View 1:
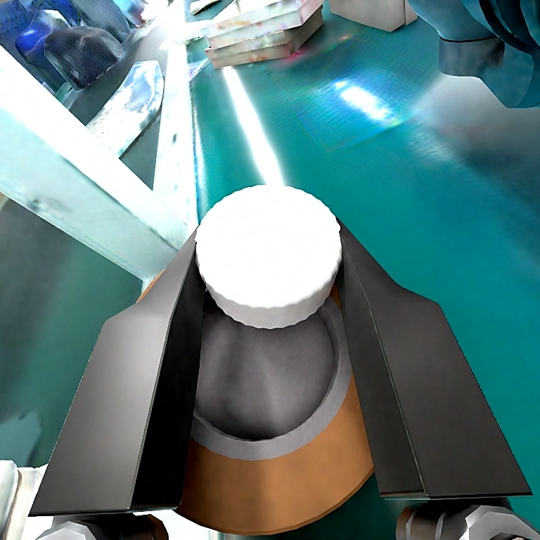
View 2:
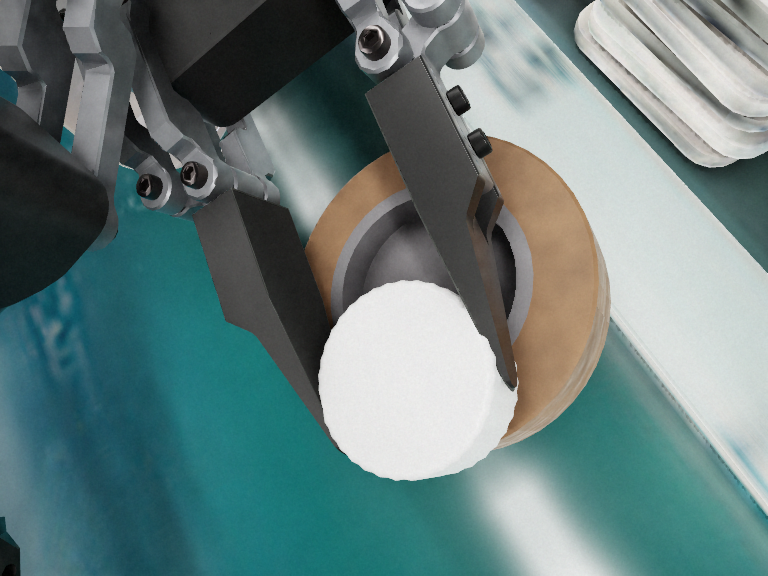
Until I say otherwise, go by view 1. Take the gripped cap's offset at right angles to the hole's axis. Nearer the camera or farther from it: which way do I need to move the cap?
Nearer the camera.

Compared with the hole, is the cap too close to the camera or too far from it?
Too far

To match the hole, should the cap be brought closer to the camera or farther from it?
Closer

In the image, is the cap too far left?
No

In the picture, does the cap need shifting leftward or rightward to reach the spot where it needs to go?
It needs shifting leftward.

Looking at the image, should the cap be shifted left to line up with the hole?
Yes
